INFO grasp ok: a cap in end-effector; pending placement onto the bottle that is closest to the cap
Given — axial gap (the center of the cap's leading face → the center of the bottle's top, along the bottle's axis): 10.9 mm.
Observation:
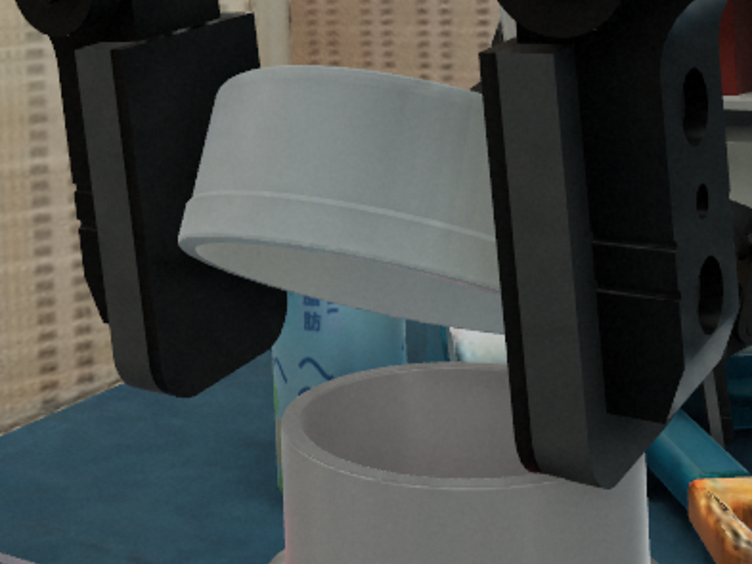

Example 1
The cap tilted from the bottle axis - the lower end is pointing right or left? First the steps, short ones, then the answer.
Lower end at (375, 290)
10 mm back along its center line: (393, 191)
If it were straight, that would be at (371, 189)
The difference has a component of 21.7 px right
At about 10.03 px/mm, that's 21.7 / 10.03 = 2.2 mm
Its upper end leans asin(2.2 / 10) = 13° that way, so its lower end points left
=> left

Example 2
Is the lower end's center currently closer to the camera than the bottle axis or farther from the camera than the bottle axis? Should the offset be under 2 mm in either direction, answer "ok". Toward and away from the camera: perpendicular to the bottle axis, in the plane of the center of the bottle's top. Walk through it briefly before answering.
Lower end at (375, 290), bottle at (458, 414)
Gap along the axis ≈ 10.9 mm
Pushed straight on, it lands at (380, 401)
Its miss has a component of 13.6 px farther from the camera
Scale that way ≈ 3.49 px/mm
Offset = 13.6 / 3.49 = 3.9 mm
=> farther

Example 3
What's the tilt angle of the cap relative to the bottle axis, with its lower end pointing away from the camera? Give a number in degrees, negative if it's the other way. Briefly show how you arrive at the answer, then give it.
If it were straight, the cap would be seen about 76° from end-on
It's seen about 97° from end-on
Its upper end leans 97 - 76 = 21° farther from the camera, so its lower end points closer to the camera
=> -21

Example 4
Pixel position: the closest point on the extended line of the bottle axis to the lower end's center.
(453, 299)
